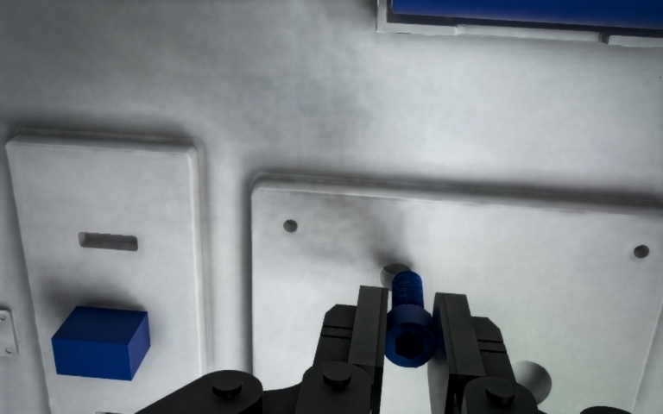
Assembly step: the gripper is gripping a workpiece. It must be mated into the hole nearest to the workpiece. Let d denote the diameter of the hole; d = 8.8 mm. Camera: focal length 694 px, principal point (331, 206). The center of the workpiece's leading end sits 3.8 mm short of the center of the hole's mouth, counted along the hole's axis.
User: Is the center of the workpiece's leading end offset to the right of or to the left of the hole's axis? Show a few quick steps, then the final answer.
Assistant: Leading end at (407, 283), hole at (396, 277)
Gap along the axis ≈ 3.8 mm
Pushed straight in, it lands at (406, 276)
Its miss has a component of 10.5 px to the right
Scale that way ≈ 3.74 px/mm
Offset = 10.5 / 3.74 = 2.8 mm
Answer: Right

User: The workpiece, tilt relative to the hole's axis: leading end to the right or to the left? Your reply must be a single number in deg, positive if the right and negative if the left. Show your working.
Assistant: Leading end at (407, 283)
20 mm back along its center line: (408, 325)
If it were straight, that would be at (407, 327)
The difference has a component of 0.6 px to the right
At about 4.24 px/mm, that's 0.6 / 4.24 = 0.1 mm
Its tail end leans asin(0.1 / 20) = 0° that way
Answer: 0

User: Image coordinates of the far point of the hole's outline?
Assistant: (396, 292)

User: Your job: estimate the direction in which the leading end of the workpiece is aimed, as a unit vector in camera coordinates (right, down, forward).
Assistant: [0.08, -0.40, 0.91]

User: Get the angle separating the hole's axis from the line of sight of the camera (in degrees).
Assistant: 30°

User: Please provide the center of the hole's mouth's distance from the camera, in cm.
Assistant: 18.9 cm
